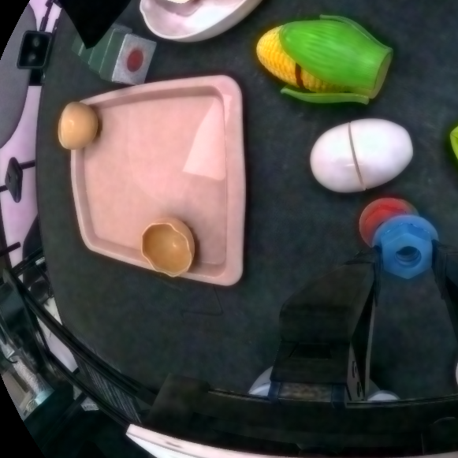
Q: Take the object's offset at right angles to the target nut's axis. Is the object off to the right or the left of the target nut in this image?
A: The right

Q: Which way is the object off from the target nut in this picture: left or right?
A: right

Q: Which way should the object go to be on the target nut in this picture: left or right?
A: left

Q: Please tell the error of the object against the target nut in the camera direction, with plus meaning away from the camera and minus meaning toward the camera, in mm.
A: +2.5 mm

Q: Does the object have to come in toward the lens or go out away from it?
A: in

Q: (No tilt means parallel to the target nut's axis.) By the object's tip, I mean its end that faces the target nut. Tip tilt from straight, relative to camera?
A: 11.2° toward the camera.

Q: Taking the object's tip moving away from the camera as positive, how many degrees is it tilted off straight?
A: -11.2°

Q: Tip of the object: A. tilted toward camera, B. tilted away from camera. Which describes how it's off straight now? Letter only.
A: A
